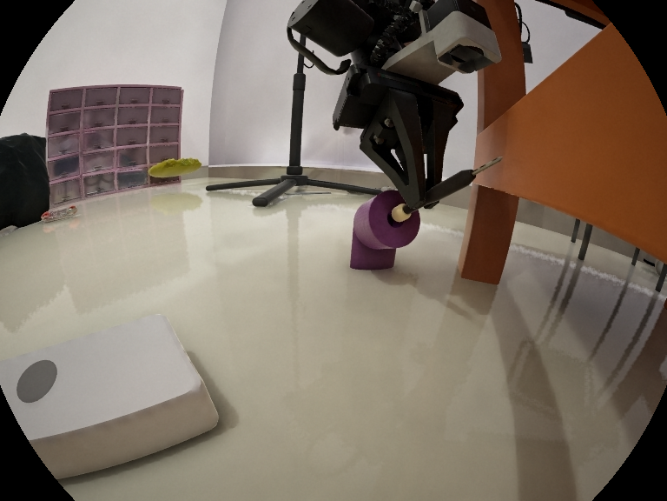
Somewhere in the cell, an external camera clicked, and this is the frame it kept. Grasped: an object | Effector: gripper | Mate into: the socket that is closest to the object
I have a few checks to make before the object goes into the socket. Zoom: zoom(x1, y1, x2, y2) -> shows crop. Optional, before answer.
zoom(330, 170, 430, 270)
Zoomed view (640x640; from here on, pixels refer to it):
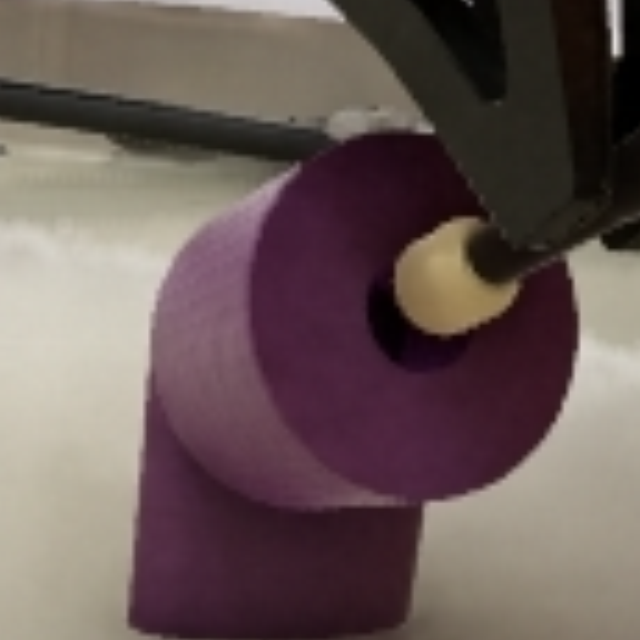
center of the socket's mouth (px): (421, 311)
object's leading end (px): (432, 290)
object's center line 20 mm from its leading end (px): (511, 247)
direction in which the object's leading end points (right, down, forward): [-0.24, 0.13, 0.96]
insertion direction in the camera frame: [-0.21, 0.02, 0.98]
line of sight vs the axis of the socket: 28°
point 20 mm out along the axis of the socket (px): (496, 288)
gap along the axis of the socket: 0.5 mm
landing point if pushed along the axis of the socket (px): (431, 290)

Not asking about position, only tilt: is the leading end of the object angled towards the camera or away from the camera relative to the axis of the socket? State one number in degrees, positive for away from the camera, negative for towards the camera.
-4

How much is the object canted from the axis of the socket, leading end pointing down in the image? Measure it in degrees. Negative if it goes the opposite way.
+5

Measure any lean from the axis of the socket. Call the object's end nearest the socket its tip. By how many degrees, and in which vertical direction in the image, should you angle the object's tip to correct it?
5° up

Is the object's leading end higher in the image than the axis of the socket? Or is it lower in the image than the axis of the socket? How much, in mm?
2.2 mm higher

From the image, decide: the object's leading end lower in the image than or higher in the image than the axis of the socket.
higher

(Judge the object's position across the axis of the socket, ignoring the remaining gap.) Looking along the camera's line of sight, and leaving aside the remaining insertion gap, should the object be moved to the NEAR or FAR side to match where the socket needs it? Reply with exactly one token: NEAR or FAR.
NEAR

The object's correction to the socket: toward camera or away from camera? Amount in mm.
Toward camera, 2.3 mm.
